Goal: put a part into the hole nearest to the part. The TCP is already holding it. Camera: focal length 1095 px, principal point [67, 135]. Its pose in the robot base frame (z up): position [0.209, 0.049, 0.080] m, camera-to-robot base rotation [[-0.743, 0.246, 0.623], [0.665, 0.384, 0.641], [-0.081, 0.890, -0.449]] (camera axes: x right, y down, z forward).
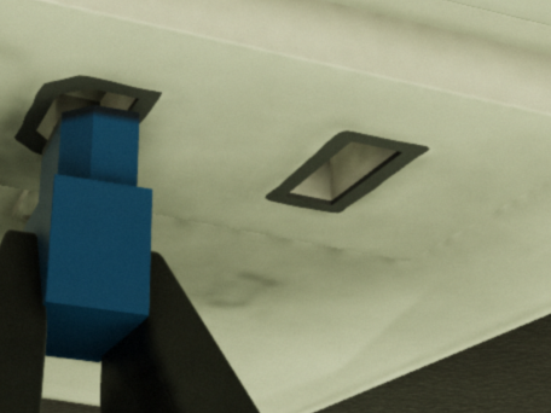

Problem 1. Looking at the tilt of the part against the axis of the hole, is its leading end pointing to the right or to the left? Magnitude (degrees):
left, 1°
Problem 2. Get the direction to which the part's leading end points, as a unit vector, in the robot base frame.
[0.01, -0.02, -1.00]
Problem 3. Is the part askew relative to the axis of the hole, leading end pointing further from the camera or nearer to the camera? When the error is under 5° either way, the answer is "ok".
ok
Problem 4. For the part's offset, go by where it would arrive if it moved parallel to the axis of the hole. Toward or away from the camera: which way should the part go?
Away from the camera
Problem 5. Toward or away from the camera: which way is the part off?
Toward the camera
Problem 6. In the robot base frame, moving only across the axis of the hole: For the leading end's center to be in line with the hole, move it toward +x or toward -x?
+x
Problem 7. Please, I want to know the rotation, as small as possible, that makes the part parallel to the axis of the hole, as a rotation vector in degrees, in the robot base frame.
[1, 1, 0]
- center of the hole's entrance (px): [81, 122]
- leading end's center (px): [86, 137]
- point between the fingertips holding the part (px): [83, 253]
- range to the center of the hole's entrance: 14.1 cm
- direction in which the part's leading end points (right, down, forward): [0.06, -0.89, 0.45]
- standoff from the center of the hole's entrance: 3.1 mm
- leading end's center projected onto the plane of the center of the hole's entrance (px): [87, 115]
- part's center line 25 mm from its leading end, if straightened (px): [70, 330]
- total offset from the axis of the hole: 2.1 mm
